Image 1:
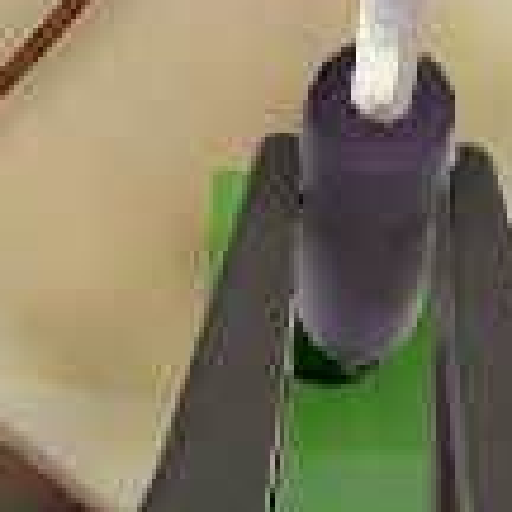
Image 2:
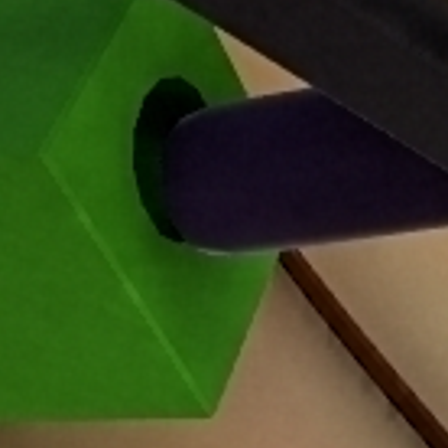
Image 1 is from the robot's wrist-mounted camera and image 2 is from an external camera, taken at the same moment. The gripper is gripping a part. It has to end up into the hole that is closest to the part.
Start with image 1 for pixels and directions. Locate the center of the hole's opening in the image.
[328, 323]

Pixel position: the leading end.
[356, 314]

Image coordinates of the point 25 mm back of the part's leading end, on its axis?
[366, 230]

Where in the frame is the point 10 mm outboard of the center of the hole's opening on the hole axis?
[330, 284]

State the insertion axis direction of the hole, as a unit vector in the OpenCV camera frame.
[0.00, 0.58, 0.81]

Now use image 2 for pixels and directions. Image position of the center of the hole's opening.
[179, 159]

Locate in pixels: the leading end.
[190, 185]

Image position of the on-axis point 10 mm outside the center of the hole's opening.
[283, 153]

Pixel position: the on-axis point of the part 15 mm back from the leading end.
[346, 163]

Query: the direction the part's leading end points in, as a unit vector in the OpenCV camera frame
[-0.94, 0.14, 0.32]

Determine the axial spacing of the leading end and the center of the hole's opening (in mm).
2.2

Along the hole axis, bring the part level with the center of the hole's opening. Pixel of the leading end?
[167, 186]

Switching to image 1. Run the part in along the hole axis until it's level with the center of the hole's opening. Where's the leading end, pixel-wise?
[355, 322]

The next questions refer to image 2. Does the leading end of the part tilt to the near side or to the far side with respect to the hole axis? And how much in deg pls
3° to the far side

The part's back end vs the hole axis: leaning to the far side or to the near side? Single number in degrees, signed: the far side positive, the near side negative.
-3

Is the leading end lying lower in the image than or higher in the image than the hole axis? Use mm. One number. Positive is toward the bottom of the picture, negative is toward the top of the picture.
+2.2

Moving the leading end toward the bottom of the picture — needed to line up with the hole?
No

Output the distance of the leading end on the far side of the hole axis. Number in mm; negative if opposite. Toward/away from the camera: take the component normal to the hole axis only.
-2.1

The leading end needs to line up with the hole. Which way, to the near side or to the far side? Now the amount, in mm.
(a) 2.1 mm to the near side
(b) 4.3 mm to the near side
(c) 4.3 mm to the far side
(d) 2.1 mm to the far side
d

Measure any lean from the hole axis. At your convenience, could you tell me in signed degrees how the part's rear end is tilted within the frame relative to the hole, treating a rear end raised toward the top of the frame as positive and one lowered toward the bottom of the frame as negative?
+4°

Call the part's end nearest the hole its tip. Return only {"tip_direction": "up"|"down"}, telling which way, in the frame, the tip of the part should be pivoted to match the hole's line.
{"tip_direction": "up"}
